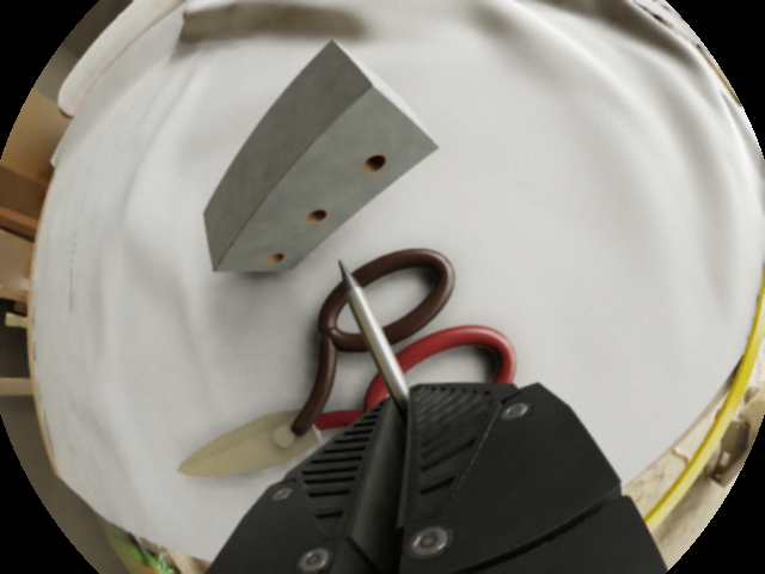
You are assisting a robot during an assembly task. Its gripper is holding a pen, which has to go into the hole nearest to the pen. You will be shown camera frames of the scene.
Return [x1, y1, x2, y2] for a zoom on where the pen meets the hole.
[240, 180, 390, 330]
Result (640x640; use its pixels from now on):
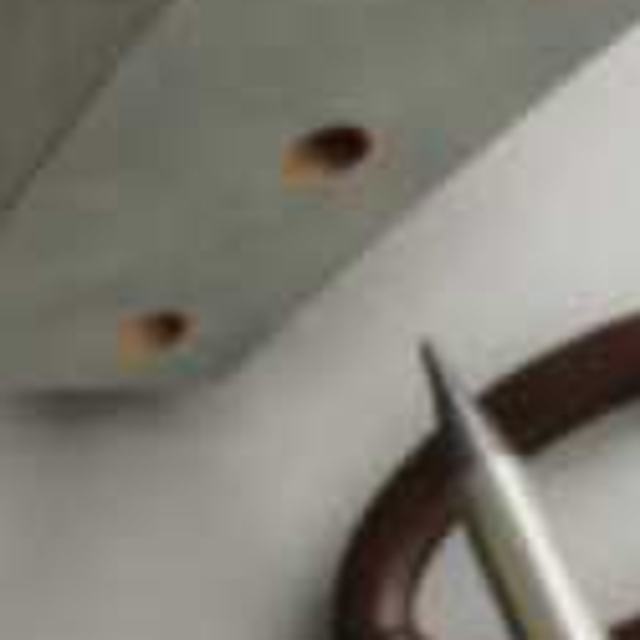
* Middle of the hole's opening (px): (326, 154)
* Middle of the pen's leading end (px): (424, 337)

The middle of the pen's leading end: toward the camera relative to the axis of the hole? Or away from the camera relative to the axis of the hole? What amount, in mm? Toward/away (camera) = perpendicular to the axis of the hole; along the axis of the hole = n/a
Away, 0.1 mm
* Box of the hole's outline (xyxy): [282, 125, 369, 182]
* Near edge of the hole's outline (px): (316, 131)
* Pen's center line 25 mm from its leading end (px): (537, 590)

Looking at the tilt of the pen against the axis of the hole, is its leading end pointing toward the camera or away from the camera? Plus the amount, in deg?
Away, 3.0°

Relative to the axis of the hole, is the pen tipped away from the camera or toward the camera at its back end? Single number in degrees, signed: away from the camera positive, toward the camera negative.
-3.0
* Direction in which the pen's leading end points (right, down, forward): [-0.42, -0.87, 0.26]
